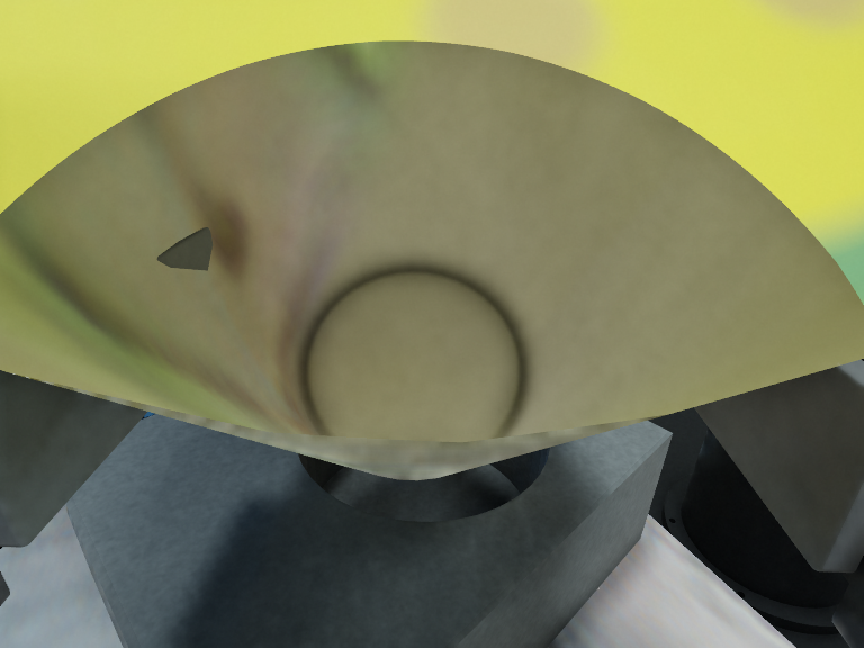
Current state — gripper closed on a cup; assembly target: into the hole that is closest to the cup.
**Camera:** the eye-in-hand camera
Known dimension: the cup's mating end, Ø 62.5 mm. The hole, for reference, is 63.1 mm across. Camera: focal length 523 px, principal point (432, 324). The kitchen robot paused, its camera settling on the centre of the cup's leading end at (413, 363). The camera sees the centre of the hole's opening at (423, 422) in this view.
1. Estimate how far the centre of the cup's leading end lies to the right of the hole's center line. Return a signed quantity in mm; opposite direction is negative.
-3
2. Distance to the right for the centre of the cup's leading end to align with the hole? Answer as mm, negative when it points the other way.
3
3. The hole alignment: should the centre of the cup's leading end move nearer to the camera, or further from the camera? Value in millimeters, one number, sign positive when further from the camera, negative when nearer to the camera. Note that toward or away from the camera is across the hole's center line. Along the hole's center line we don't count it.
0
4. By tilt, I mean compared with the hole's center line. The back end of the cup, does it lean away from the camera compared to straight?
No
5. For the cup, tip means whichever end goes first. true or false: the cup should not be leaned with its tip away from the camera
true
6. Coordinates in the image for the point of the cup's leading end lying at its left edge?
(300, 360)
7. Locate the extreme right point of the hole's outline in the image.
(547, 425)
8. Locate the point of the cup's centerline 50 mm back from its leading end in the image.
(415, 249)
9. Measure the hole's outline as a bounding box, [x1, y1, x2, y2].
[295, 358, 549, 520]
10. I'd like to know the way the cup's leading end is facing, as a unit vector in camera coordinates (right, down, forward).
[-0.04, 0.42, 0.91]
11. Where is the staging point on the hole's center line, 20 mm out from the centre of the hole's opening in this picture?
(425, 354)
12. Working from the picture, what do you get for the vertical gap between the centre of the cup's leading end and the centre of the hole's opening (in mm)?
17 mm
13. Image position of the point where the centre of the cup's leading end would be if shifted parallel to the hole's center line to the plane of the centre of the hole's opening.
(412, 421)
